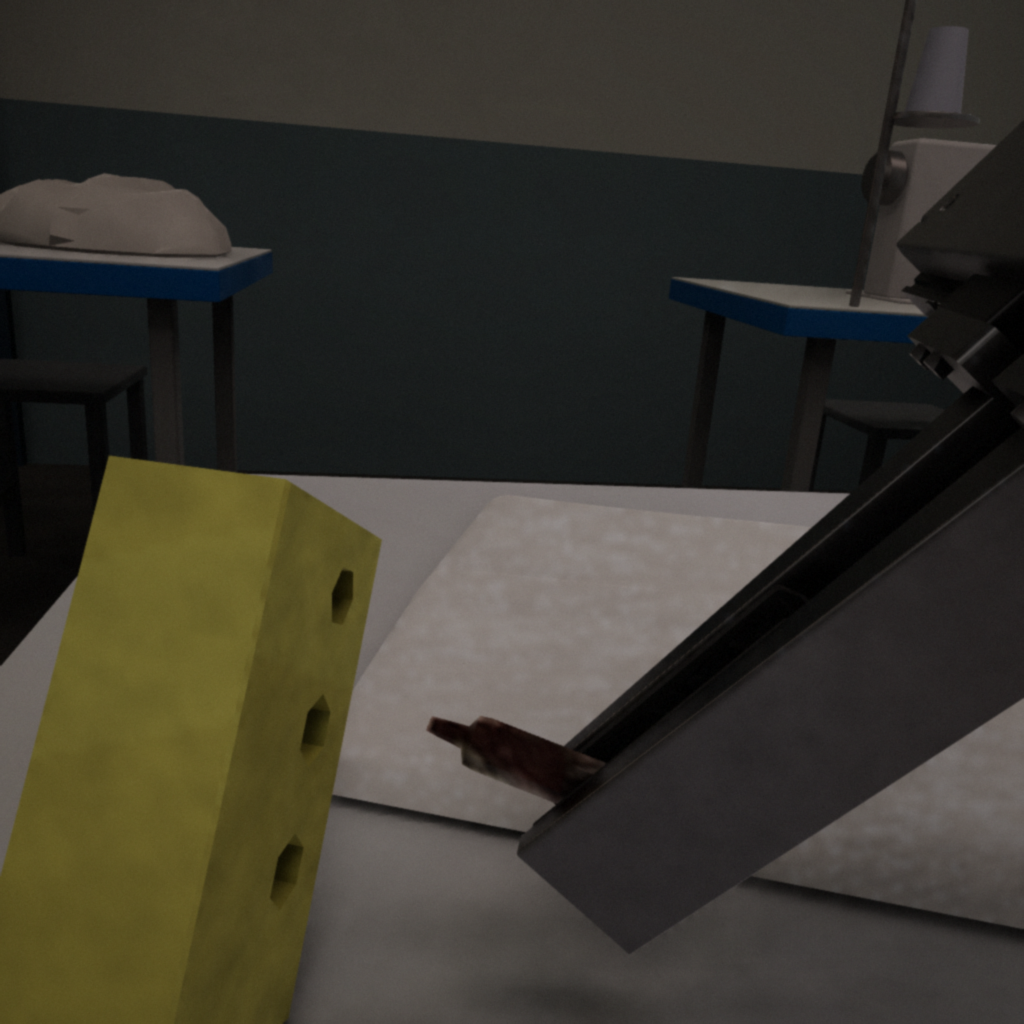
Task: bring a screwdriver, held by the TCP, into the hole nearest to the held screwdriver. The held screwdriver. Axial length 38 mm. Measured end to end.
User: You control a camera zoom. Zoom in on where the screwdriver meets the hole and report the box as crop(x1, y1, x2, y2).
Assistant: crop(250, 520, 710, 980)
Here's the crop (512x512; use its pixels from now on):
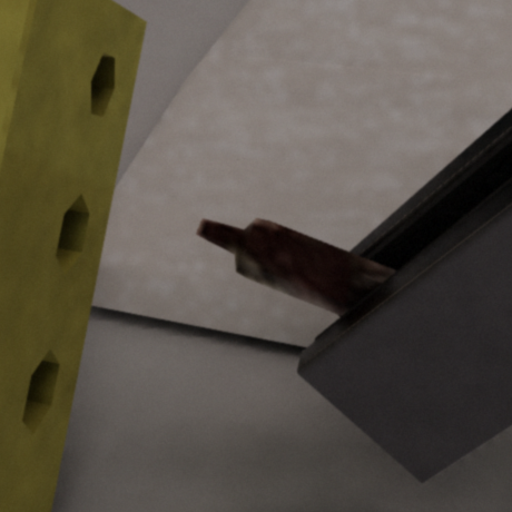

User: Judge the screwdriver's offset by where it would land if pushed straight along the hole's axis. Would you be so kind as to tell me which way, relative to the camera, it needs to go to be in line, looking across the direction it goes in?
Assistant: Toward the camera

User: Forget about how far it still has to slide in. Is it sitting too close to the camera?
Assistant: No

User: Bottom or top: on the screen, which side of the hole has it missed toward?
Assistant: top

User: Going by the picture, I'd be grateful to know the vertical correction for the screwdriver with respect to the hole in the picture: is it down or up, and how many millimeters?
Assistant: Down, 4.1 mm

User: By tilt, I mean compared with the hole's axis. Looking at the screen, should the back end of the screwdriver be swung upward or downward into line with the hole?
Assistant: upward

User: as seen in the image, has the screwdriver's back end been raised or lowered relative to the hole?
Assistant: it's been lowered.

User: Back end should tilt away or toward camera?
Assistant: toward

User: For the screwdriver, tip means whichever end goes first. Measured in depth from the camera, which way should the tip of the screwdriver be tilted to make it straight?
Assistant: Away from the camera

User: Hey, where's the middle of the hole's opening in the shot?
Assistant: (73, 233)

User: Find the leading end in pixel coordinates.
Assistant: (199, 226)

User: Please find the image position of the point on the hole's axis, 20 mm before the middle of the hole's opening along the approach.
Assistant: (211, 259)
